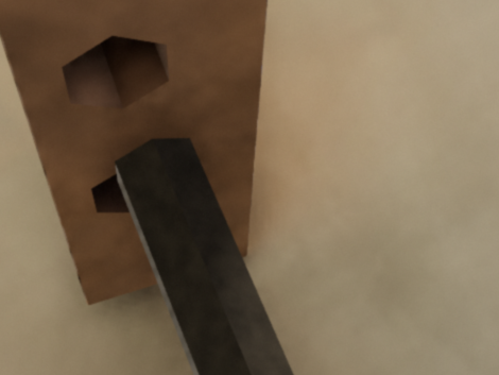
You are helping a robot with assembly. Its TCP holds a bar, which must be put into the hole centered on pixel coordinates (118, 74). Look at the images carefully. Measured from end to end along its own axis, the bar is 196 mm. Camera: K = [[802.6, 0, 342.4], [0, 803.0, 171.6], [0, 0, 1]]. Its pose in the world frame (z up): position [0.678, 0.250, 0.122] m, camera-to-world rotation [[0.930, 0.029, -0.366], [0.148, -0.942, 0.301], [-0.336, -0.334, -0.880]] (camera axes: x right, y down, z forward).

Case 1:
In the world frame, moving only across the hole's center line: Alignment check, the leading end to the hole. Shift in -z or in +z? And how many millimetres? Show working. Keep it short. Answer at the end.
Move right ≈ -0.5 mm, along [0.77, 0.51, -0.39]
Move away from the camera ≈ -9.4 mm, along [-0.33, -0.22, -0.92]
z: -0.5 × -0.39 + -9.4 × -0.92 = 8.8 mm
Answer: 8.8 mm +z
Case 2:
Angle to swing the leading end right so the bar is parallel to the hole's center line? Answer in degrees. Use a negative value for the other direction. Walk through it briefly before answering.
Leading end at (153, 159)
20 mm back along its center line: (217, 314)
If it were straight, that would be at (207, 310)
The difference has a component of 8.9 px right
At about 9.59 px/mm, that's 8.9 / 9.59 = 0.9 mm
Its tail end leans asin(0.9 / 20) = 3° that way, so its leading end points left
Answer: 3
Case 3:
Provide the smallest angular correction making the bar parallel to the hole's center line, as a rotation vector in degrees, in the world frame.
[-6, -4, 0]
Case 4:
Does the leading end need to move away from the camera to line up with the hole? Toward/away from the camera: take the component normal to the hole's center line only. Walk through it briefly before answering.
Leading end at (153, 159), hole at (118, 74)
Gap along the axis ≈ 5.9 mm
Pushed straight in, it lands at (139, 120)
Its miss has a component of 50.5 px away from the camera
Scale that way ≈ 5.37 px/mm
Offset = 50.5 / 5.37 = 9.4 mm
Answer: No
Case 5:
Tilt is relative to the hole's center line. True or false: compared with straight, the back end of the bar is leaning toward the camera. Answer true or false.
false
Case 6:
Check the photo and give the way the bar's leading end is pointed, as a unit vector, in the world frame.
[-0.55, 0.83, 0.13]
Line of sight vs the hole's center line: 51°
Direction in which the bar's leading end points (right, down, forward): [-0.43, -0.84, 0.34]
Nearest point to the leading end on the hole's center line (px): (132, 115)
